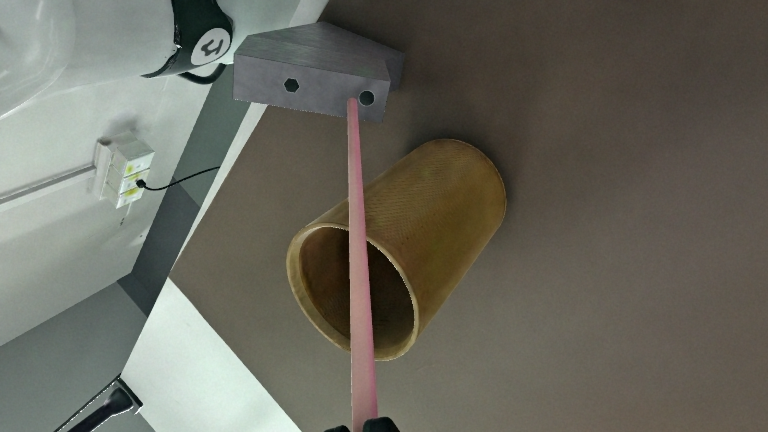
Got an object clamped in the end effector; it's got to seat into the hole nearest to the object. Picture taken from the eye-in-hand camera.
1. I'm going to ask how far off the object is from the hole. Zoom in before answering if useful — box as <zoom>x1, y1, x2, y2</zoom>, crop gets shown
<zoom>300, 50, 400, 150</zoom>
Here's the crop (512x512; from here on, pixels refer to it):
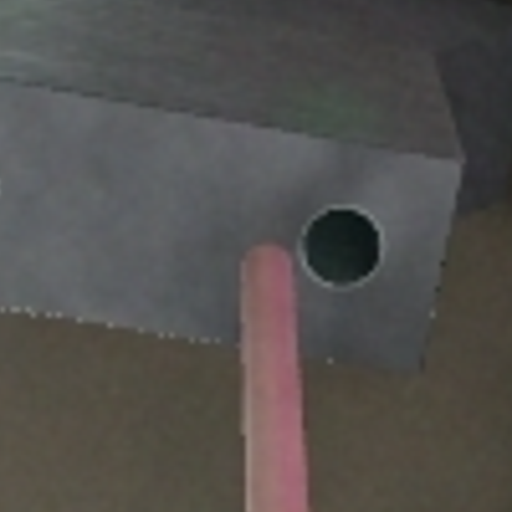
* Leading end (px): [266, 259]
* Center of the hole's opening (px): [342, 247]
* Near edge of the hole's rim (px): [338, 208]
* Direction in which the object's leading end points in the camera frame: [-0.07, -0.68, 0.73]
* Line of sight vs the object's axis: 29.1 deg
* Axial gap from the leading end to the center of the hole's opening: 3.8 mm
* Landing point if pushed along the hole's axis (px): [266, 247]

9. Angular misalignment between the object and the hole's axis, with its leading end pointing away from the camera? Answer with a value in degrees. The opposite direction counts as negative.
-10.4

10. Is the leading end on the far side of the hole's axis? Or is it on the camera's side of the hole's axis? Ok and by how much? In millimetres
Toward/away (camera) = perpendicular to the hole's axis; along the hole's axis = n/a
Camera's side, 0.7 mm
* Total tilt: 10.4 deg
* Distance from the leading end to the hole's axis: 8.1 mm
